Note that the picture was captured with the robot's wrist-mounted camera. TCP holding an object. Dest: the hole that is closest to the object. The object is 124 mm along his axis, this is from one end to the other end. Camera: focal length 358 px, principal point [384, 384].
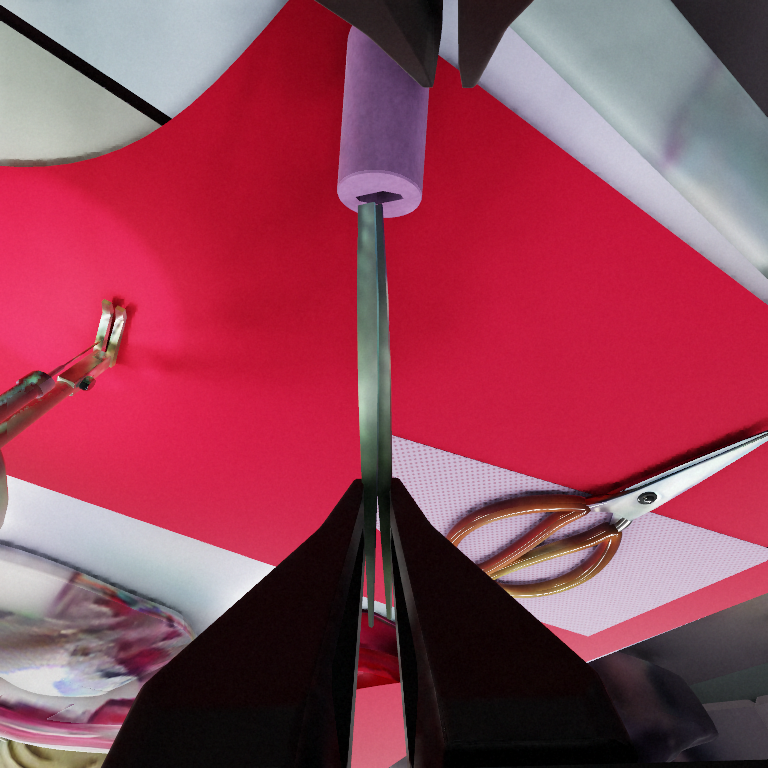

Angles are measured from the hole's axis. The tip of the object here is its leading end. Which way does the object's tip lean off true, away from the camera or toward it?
Toward
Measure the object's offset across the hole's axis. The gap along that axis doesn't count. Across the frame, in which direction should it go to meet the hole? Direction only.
right
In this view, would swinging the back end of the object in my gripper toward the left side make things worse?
No
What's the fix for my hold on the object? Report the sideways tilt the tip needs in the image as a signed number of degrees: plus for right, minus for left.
5°
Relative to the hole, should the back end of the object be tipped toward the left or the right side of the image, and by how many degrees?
Toward the left side, 5 degrees
